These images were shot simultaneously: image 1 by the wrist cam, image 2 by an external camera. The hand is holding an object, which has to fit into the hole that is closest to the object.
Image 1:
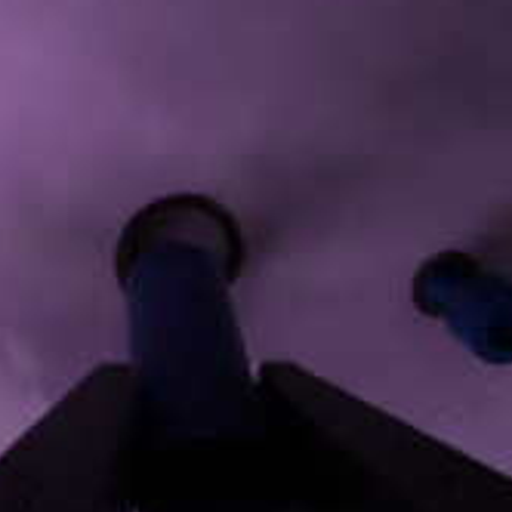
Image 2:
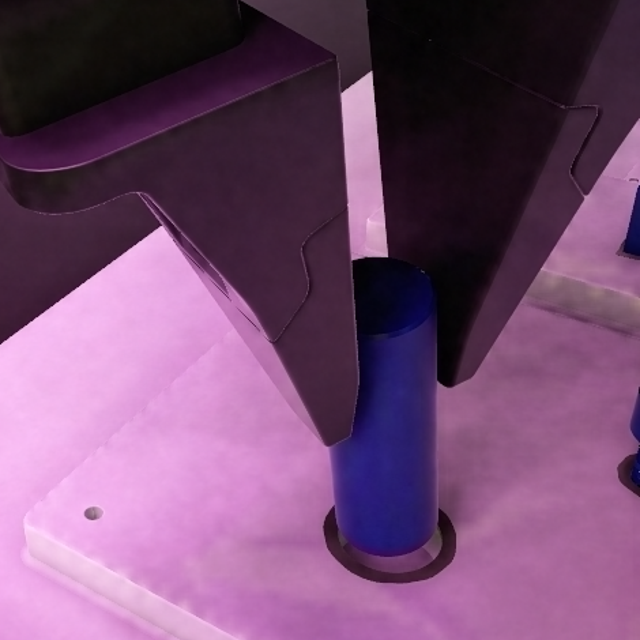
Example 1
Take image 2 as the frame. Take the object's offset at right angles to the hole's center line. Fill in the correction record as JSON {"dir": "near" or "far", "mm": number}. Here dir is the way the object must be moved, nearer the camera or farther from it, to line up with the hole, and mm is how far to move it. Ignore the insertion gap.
{"dir": "far", "mm": 3}
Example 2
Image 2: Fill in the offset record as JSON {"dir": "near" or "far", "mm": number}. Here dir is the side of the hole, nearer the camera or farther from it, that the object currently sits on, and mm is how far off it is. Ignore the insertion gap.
{"dir": "near", "mm": 3}
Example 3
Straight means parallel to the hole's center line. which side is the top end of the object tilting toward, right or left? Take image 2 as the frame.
left
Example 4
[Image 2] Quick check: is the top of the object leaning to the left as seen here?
Yes.
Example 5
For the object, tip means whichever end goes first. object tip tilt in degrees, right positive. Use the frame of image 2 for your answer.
5
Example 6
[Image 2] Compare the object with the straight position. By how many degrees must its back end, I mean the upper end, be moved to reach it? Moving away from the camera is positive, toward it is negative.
+10°
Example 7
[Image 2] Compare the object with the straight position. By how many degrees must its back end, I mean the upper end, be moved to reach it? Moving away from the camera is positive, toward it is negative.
+10°
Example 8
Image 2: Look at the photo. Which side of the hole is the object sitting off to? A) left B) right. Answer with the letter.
A
